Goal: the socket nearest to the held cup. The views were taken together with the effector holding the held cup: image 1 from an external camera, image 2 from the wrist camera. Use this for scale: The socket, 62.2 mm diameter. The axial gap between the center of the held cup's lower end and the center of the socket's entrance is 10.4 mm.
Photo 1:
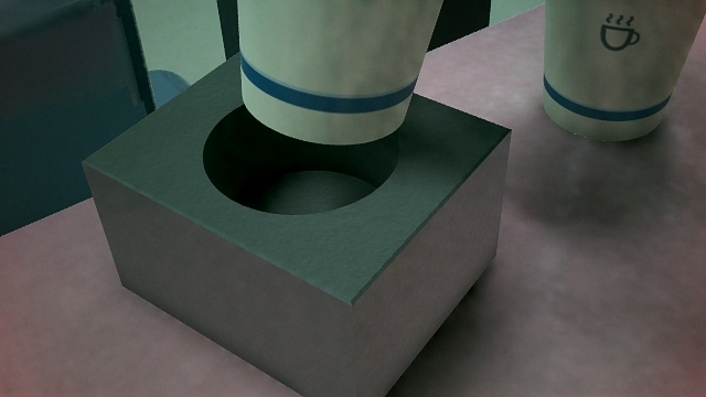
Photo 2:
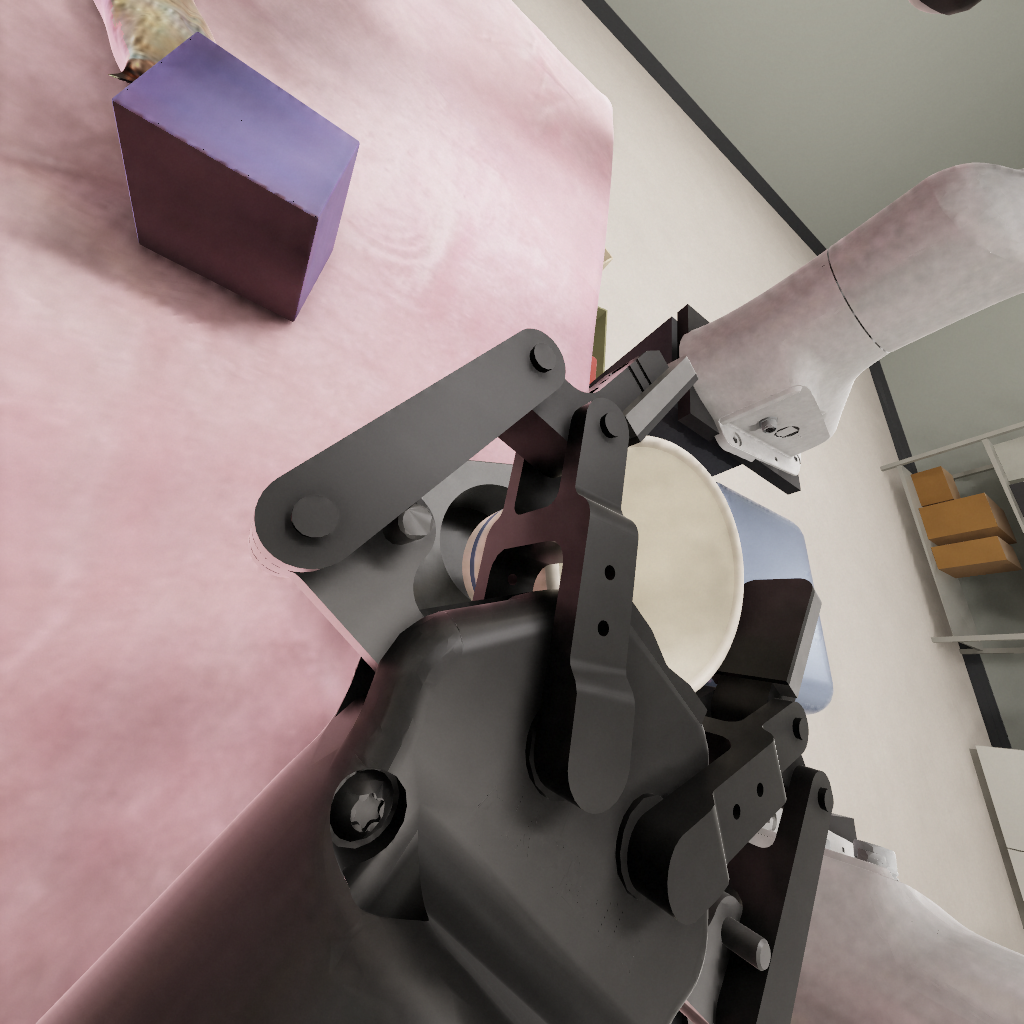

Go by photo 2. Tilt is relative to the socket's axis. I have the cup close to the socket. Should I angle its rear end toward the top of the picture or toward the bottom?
Top
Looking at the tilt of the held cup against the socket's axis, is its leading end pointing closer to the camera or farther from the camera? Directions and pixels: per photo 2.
farther
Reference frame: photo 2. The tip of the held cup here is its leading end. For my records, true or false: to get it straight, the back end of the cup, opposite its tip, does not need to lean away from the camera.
False
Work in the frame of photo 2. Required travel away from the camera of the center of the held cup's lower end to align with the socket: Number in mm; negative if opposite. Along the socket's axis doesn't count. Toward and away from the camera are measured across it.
4.0
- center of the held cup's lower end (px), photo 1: (324,100)
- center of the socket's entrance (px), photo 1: (302,146)
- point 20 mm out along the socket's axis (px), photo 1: (297,94)
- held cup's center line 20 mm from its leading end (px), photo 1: (332,42)
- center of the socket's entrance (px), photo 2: (500,544)
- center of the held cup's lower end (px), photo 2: (515,566)
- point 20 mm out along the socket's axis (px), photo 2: (523,534)
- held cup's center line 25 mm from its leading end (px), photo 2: (545,566)
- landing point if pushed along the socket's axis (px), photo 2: (504,570)
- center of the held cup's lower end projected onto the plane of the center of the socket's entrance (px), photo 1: (326,126)
